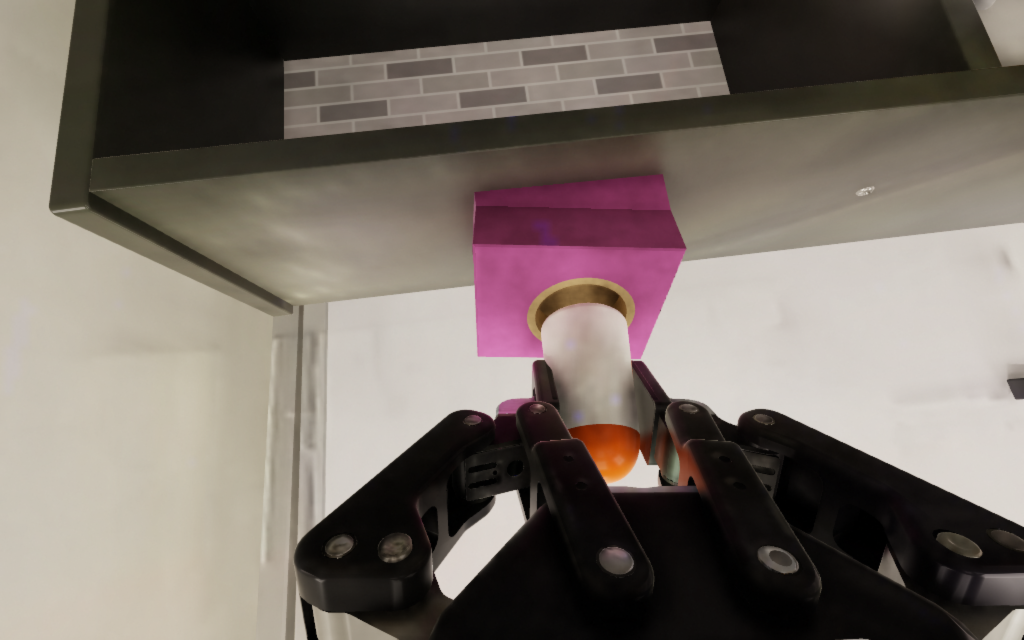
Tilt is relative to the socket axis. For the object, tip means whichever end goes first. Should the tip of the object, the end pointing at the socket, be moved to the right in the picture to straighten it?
No
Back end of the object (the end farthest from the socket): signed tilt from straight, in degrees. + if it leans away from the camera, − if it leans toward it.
7.7°
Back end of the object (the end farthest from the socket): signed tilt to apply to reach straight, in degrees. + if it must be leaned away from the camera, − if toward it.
-7.7°
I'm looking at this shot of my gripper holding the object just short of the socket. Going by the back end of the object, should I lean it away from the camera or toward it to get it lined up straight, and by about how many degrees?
Toward the camera, 7.7°
